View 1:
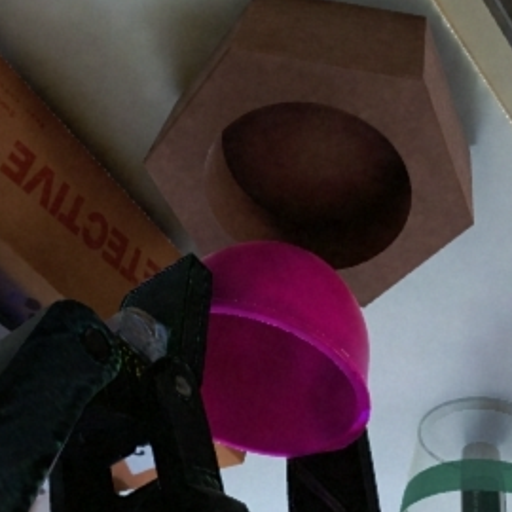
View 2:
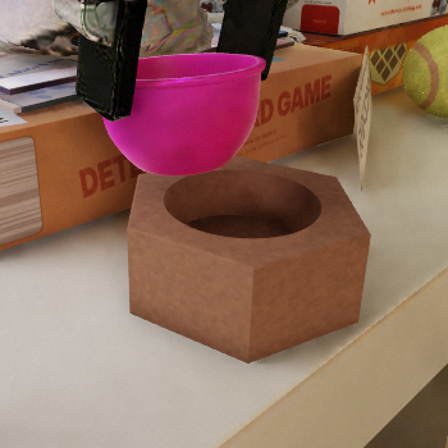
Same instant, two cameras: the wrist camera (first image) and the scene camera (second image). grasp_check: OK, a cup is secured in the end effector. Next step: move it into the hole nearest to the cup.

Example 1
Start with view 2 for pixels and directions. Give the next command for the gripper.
Swing the cup's tail end 4° to the right and 4° nearer to the camera, pivoting on its leading end. Shift the cup 21.2 mm to the right and 0.7 mm nearer to the camera. Then guide it straight in.
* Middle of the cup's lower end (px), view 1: (282, 285)
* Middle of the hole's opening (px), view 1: (305, 194)
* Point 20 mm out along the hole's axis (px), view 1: (294, 243)
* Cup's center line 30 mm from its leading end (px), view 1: (251, 374)
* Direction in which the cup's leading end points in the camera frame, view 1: [0.24, -0.68, 0.70]
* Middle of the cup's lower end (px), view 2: (182, 161)
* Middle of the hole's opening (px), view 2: (240, 199)
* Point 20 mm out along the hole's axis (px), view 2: (243, 148)
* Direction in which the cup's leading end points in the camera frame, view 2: [0.08, 0.96, 0.28]
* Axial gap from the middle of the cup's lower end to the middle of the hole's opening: 14.2 mm
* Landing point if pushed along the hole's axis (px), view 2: (181, 196)
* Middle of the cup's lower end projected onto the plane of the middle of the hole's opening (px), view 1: (291, 251)
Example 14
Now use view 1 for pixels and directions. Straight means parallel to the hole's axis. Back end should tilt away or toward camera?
toward
